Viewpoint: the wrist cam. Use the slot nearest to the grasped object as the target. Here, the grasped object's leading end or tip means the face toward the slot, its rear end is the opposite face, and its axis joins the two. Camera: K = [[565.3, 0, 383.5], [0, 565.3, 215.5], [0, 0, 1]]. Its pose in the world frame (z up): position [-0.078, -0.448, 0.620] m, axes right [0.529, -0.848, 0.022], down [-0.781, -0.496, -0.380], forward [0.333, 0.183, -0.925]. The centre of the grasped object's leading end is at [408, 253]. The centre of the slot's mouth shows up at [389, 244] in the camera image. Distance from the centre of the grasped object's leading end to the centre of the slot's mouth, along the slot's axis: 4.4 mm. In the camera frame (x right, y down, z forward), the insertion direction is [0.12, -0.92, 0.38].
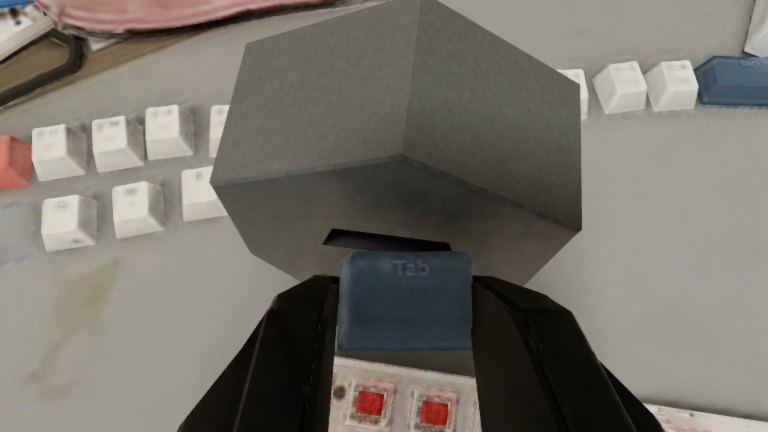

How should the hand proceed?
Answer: Tilt the grasped object's rear end 8° to the left and 4° toward the viewer, pivoting on its leading end. Move the grasped object 4.1 mm to the left and 8.9 mm away from the viewer. Then push it straight in.
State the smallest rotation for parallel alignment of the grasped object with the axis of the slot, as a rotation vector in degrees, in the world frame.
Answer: [-1, 3, -8]
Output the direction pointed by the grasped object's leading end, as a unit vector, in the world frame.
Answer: [0.84, 0.54, 0.06]
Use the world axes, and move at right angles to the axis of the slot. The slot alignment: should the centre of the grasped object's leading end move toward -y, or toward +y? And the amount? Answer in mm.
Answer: +y, 3.7 mm
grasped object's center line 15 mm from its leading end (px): [410, 331]
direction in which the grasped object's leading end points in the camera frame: [-0.01, -0.95, 0.32]
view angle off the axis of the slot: 71°
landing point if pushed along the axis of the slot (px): [411, 232]
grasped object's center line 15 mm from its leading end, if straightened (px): [400, 329]
